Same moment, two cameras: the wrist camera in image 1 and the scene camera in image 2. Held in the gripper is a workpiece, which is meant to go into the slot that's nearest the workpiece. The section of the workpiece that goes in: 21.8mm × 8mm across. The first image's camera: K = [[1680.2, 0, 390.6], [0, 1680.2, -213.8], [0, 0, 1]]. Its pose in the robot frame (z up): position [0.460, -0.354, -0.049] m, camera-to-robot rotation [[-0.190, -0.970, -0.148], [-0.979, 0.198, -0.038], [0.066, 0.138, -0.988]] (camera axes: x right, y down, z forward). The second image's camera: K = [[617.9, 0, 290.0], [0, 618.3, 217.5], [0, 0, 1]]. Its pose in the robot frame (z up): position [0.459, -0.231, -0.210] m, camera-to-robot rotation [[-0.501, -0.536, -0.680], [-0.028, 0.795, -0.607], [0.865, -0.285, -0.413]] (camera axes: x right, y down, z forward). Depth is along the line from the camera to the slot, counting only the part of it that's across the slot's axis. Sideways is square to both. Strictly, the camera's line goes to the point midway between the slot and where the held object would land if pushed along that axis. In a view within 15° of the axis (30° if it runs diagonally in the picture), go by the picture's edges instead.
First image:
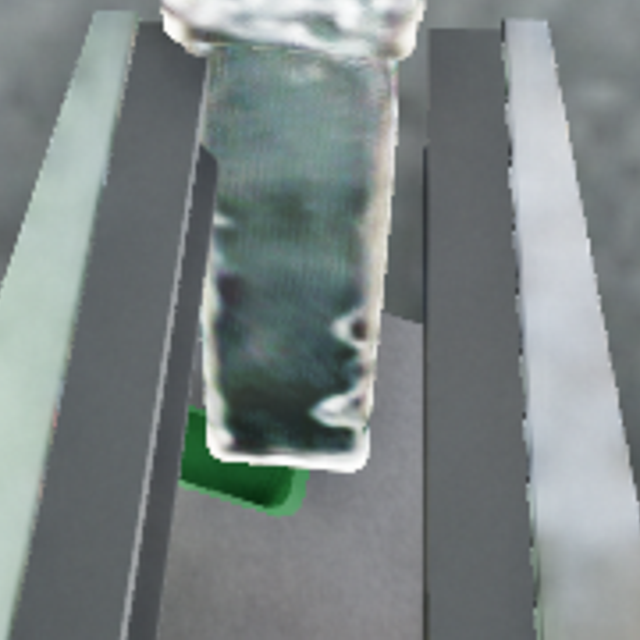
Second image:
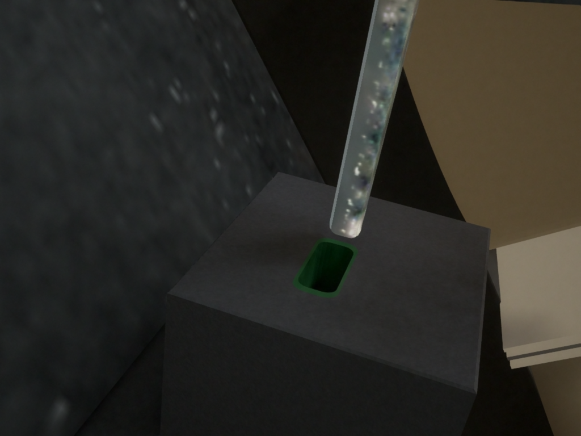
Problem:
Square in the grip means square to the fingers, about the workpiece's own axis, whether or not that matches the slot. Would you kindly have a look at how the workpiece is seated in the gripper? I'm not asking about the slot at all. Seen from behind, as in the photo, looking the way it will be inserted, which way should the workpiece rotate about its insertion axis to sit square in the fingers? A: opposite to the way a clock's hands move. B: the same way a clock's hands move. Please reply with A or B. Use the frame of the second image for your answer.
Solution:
A
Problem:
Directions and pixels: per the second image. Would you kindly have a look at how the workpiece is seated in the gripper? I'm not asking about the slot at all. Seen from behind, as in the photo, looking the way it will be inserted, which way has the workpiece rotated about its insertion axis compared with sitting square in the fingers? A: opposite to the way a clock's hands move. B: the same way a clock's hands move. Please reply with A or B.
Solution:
B
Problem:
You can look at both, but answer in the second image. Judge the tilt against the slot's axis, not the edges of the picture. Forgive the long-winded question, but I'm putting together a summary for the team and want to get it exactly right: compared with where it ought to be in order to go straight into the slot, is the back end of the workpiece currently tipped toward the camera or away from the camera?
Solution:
Toward
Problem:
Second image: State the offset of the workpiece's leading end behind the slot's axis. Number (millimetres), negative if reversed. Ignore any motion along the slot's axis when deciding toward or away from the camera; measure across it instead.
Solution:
8.2
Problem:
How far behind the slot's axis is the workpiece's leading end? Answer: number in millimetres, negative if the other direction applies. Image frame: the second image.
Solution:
8.2
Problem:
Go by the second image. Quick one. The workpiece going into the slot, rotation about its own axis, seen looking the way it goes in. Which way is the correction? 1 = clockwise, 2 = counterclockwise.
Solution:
1
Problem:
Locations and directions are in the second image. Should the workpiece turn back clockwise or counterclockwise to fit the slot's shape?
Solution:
clockwise
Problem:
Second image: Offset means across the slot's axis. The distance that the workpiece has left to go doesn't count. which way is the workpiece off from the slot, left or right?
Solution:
right
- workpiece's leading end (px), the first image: (289, 444)
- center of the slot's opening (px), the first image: (213, 454)
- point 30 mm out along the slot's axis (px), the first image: (264, 350)
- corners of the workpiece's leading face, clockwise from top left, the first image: (217, 411), (368, 424), (364, 477), (209, 464)
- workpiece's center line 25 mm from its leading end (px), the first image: (290, 352)
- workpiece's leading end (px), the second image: (349, 213)
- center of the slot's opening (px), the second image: (327, 265)
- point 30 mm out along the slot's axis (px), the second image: (347, 161)
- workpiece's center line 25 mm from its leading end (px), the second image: (367, 135)
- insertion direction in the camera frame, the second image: [-0.14, 0.87, 0.48]
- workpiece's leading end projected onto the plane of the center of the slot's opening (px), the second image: (341, 251)
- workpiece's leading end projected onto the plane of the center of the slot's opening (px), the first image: (268, 483)
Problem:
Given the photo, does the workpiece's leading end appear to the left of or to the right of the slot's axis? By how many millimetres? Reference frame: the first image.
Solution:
right, 8.7 mm
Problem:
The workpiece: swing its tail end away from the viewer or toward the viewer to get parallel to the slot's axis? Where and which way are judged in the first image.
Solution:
away
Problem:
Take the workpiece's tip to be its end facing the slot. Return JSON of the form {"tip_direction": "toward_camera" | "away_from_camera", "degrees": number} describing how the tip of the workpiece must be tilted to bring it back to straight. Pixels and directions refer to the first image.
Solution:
{"tip_direction": "toward_camera", "degrees": 6}
